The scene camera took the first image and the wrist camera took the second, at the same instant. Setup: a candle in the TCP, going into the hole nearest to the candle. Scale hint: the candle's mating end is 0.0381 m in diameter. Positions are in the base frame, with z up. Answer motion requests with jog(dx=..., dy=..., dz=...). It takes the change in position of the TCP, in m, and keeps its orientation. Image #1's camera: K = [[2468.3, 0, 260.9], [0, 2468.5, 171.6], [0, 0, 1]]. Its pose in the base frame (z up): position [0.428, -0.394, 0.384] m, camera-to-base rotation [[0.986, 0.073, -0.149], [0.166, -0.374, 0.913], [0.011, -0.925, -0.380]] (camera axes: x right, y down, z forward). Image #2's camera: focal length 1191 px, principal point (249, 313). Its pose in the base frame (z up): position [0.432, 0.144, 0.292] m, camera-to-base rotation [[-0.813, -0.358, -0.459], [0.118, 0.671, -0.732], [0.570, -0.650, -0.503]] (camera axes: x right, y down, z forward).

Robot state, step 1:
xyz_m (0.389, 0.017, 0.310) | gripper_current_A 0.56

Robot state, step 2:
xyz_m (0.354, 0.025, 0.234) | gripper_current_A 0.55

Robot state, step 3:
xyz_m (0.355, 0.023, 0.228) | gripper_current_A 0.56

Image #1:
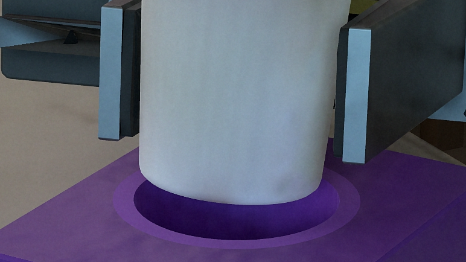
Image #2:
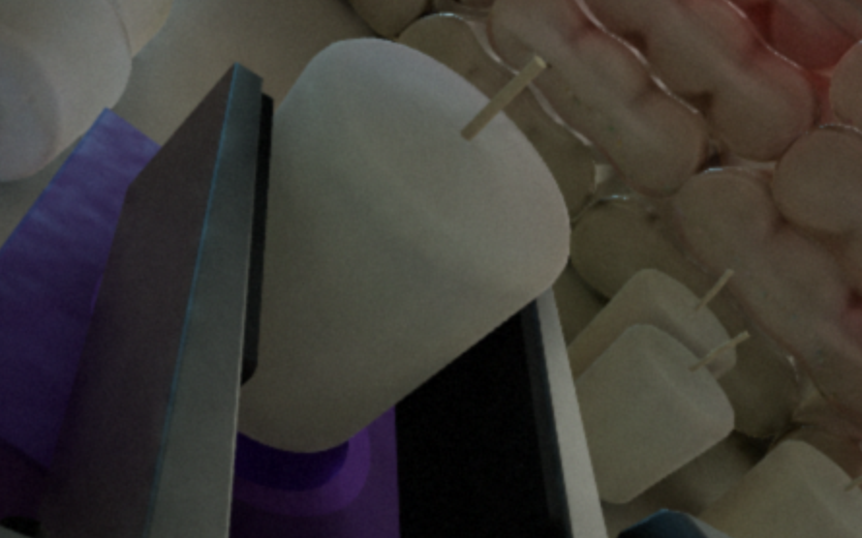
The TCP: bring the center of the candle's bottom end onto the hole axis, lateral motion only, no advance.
jog(dx=0.001, dy=0.002, dz=0.000)

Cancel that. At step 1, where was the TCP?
(0.389, 0.017, 0.310)
